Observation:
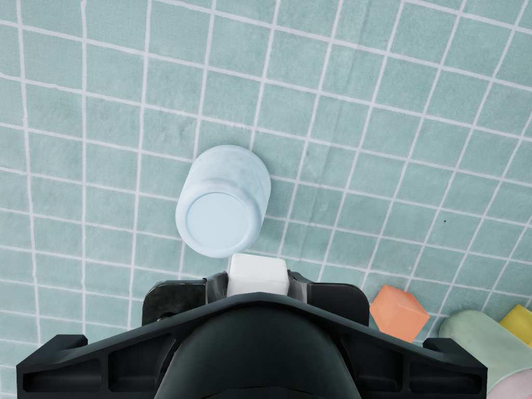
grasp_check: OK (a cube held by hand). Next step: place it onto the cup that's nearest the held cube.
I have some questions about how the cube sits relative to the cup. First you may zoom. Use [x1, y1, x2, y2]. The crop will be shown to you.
[110, 120, 360, 370]
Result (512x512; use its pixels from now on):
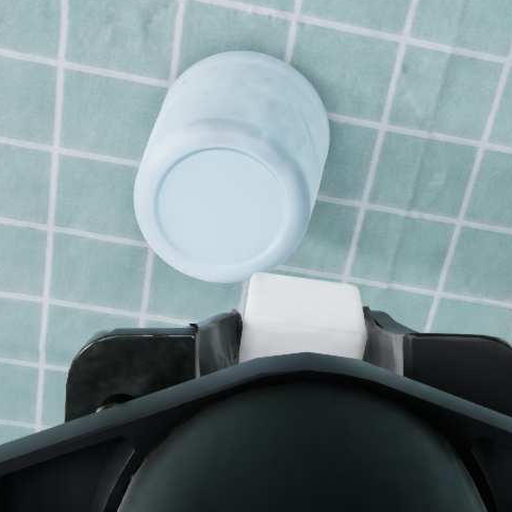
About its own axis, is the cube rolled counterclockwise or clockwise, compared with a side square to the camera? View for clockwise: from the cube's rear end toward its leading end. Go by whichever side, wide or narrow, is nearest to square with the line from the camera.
clockwise
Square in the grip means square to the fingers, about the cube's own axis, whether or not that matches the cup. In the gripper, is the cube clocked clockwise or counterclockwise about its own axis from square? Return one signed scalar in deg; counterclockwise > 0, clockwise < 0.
-8
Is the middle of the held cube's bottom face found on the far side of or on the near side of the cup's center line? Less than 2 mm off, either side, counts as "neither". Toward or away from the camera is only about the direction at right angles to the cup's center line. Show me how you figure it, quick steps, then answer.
Leading end at [297, 322], cup at [221, 209]
Gap along the axis ≈ 14.8 mm
Pushed straight on, it lands at [298, 297]
Its miss has a component of 77.8 px to the far side
Scale that way ≈ 2.73 px/mm
Offset = 77.8 / 2.73 = 28.5 mm
So: far side
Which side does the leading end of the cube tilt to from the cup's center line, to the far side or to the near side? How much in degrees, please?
0°
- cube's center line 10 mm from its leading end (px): [297, 342]
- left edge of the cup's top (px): [135, 198]
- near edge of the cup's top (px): [230, 128]
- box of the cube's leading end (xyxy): [239, 268, 359, 373]
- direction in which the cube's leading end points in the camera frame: [-0.03, -0.33, 0.94]
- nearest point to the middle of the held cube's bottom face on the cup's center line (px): [215, 229]
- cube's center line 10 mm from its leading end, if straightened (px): [297, 342]
